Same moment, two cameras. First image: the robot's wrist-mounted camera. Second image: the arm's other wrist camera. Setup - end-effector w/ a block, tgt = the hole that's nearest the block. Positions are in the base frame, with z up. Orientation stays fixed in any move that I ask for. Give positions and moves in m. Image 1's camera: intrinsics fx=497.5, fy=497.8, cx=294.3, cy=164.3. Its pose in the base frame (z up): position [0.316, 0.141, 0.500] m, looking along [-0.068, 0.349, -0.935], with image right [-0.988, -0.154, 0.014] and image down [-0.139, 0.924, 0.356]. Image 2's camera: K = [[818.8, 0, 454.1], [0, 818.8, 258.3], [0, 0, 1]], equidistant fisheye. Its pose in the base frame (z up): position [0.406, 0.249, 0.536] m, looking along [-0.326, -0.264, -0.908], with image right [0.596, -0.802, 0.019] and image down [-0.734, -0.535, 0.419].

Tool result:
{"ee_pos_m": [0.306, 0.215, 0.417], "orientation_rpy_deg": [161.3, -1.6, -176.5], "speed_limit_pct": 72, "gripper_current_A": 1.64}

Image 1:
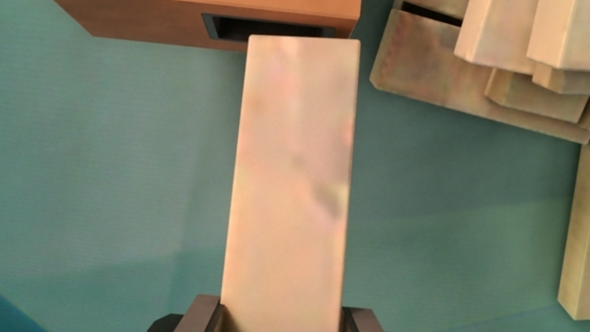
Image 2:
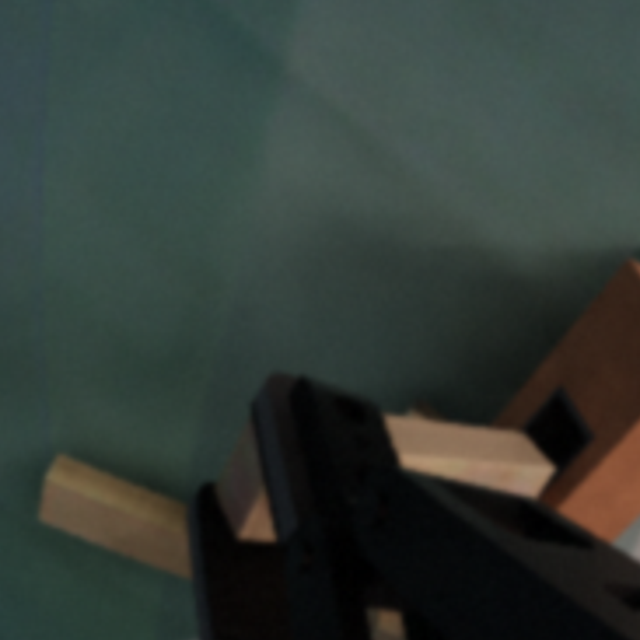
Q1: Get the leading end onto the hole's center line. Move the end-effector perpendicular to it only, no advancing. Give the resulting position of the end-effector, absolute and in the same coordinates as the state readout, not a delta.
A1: [0.315, 0.217, 0.413]
